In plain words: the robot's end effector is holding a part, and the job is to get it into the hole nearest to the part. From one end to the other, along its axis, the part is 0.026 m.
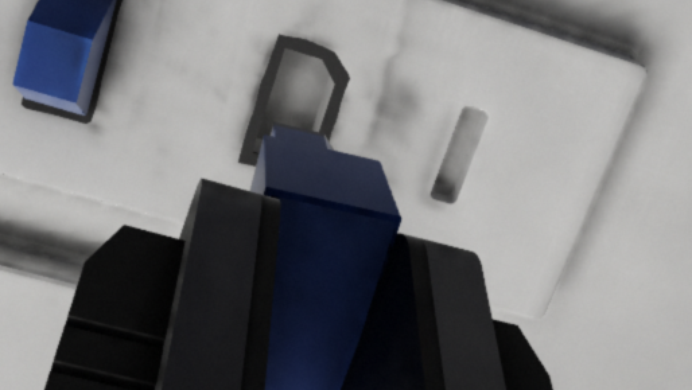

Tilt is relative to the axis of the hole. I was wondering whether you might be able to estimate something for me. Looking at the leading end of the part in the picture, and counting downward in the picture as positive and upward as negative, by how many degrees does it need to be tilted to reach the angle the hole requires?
+2°

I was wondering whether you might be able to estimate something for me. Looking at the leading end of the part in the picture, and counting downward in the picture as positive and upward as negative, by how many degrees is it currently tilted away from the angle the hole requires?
-2°

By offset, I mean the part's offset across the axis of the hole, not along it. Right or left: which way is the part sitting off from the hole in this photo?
left

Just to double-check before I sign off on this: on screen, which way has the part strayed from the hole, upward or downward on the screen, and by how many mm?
Upward, 1.7 mm
